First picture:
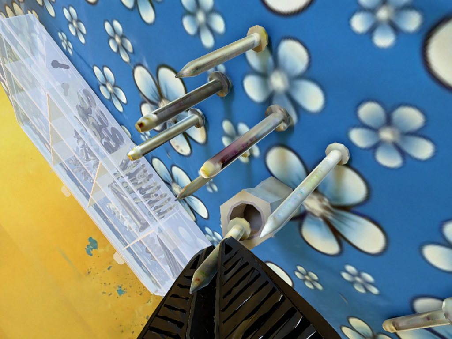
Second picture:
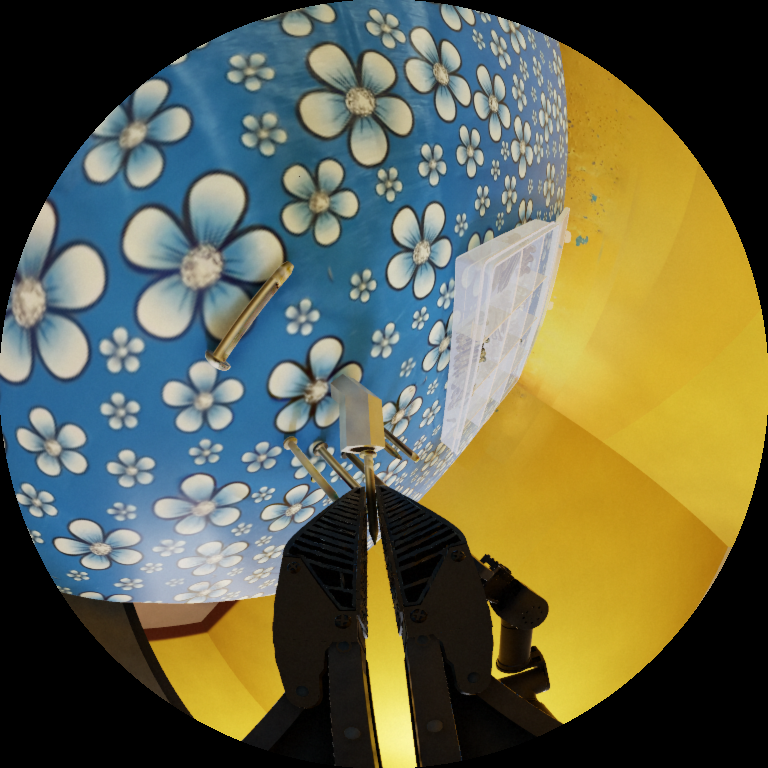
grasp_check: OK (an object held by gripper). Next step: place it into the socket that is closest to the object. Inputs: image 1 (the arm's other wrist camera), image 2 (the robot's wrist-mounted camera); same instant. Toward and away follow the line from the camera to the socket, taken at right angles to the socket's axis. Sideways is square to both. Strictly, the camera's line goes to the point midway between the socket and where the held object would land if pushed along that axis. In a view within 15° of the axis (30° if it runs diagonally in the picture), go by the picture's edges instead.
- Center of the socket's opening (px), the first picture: (245, 220)
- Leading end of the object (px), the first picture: (240, 227)
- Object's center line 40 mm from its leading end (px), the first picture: (203, 275)
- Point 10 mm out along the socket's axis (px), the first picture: (237, 223)
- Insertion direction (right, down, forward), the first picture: [0.36, 0.02, 0.93]
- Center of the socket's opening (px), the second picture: (362, 449)
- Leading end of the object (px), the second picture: (367, 451)
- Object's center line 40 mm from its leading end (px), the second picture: (373, 528)
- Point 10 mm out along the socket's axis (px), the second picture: (363, 468)
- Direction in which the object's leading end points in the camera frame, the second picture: [-0.09, -0.81, 0.58]
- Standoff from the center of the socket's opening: 1.3 mm
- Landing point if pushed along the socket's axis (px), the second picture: (367, 448)
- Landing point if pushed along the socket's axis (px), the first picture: (241, 226)

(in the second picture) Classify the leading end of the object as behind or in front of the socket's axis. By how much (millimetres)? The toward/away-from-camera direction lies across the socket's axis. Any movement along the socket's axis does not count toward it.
In front, 1.7 mm

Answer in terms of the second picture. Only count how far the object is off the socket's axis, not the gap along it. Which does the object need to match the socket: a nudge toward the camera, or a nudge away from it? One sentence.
It needs a nudge away from the camera.

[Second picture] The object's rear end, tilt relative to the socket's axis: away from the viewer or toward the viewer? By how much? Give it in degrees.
Toward, 10°

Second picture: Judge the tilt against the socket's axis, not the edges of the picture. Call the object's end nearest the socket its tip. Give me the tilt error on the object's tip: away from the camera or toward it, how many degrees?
Away from the camera, 10°
